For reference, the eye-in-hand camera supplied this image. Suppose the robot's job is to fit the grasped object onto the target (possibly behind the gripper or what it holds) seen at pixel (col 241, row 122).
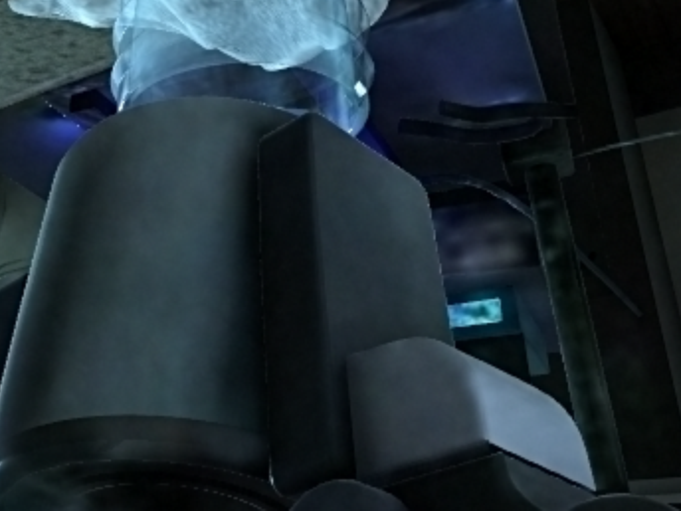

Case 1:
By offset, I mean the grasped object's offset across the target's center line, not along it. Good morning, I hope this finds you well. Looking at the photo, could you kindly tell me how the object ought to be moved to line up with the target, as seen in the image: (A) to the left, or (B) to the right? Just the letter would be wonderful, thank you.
B

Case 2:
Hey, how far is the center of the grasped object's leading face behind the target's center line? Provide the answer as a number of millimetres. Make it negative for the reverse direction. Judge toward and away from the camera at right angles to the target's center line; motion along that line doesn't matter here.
-1.8

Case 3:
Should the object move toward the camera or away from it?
away

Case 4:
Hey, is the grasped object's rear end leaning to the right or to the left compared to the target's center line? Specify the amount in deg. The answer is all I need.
6 degrees left

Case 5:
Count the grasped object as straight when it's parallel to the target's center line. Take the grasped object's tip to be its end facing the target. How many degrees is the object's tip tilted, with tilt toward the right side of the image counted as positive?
6°

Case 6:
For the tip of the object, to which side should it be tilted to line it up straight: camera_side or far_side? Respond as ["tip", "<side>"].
["tip", "camera_side"]

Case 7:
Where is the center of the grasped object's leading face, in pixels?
(218, 214)

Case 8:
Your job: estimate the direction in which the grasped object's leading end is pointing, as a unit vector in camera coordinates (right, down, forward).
[0.10, -0.71, 0.70]

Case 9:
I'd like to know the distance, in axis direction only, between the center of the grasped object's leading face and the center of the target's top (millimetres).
14.1

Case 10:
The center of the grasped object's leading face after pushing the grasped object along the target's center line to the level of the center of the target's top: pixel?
(217, 117)
